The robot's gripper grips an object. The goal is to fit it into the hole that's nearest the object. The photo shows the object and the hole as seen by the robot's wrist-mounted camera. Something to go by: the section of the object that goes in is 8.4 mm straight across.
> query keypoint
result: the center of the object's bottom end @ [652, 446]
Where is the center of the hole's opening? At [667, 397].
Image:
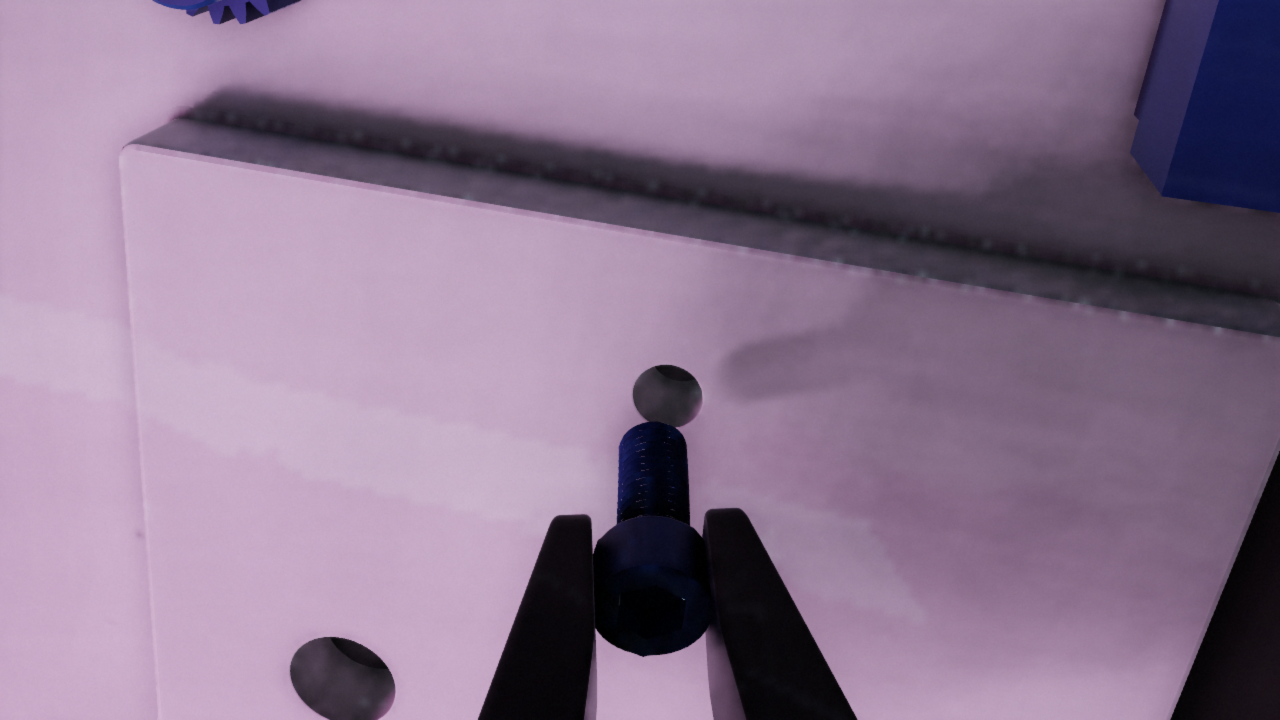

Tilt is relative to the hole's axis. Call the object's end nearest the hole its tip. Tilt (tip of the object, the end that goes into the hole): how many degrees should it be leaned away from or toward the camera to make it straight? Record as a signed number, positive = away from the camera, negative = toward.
5°
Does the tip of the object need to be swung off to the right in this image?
Yes.
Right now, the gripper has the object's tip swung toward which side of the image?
Left
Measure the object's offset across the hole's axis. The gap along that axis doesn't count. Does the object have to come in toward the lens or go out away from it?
in
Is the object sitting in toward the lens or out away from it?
out
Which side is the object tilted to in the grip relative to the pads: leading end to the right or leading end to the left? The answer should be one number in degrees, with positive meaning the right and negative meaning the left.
+4
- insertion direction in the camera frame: [0.16, -0.42, 0.89]
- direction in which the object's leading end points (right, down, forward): [0.01, -0.53, 0.85]
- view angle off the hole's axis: 28°
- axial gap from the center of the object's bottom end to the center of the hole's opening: 12.2 mm
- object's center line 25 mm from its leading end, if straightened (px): [617, 563]
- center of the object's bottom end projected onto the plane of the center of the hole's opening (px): [666, 401]
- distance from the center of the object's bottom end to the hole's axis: 0.6 mm
